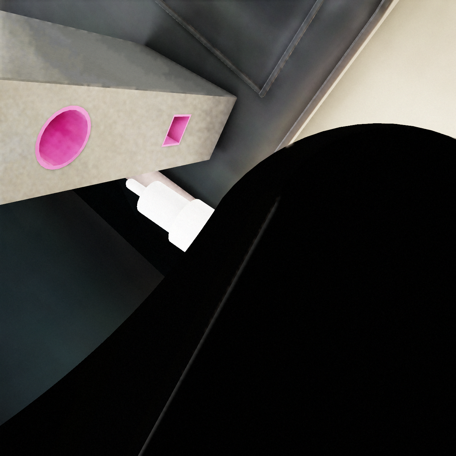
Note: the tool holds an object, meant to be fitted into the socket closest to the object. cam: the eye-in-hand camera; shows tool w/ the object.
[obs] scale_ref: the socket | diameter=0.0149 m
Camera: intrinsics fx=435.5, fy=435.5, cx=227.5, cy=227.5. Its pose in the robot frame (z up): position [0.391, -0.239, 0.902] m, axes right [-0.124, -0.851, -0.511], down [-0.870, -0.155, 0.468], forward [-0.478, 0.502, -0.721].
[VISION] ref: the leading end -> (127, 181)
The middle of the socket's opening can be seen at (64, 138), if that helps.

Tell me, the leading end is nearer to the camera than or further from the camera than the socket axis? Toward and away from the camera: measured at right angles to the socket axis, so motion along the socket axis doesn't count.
further
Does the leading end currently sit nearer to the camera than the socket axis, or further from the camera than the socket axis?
further
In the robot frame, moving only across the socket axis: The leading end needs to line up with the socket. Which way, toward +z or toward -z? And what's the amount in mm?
+z, 3 mm
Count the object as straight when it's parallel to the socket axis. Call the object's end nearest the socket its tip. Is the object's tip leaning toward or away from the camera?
It's leaning away from the camera.
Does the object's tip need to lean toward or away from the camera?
It needs to lean toward the camera.
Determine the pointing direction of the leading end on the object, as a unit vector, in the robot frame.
[0.44, 0.90, -0.03]
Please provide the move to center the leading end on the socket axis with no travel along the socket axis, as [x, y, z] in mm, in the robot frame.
[2.9, -1.5, 2.9]
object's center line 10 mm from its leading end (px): (158, 202)
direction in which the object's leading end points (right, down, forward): [-0.80, -0.53, 0.26]
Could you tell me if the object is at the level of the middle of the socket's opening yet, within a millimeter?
no
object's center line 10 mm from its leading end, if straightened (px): (159, 202)
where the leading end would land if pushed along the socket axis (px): (73, 145)
